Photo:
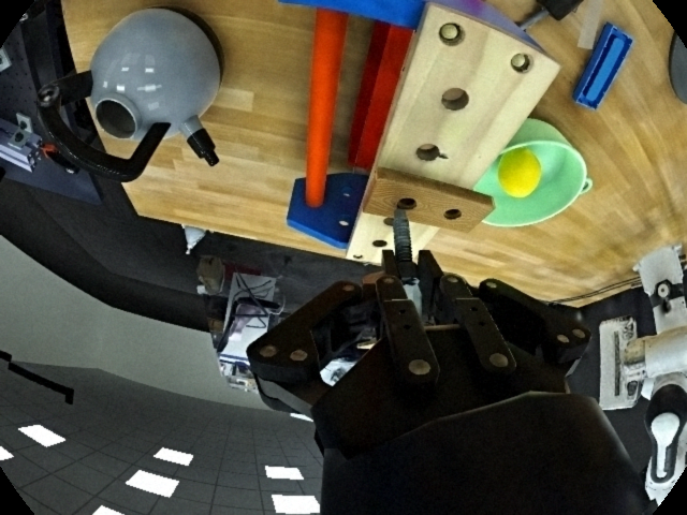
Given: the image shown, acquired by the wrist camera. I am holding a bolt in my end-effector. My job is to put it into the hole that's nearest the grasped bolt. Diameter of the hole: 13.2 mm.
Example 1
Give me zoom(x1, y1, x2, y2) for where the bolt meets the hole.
zoom(340, 170, 450, 280)
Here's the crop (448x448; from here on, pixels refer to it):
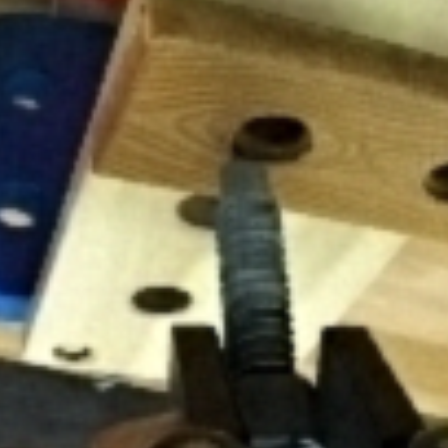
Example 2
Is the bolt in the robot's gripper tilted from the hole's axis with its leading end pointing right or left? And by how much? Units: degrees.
3° left
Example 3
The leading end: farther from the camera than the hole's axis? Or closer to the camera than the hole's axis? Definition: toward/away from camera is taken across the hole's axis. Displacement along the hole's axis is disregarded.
Farther
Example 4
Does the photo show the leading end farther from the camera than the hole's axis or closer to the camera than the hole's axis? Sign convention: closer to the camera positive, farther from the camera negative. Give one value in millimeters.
-6
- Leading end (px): x=242, y=170
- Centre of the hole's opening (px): x=272, y=141
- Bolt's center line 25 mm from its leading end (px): x=255, y=298
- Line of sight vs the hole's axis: 54°
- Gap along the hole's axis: 2 mm
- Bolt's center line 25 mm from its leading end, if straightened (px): x=246, y=300
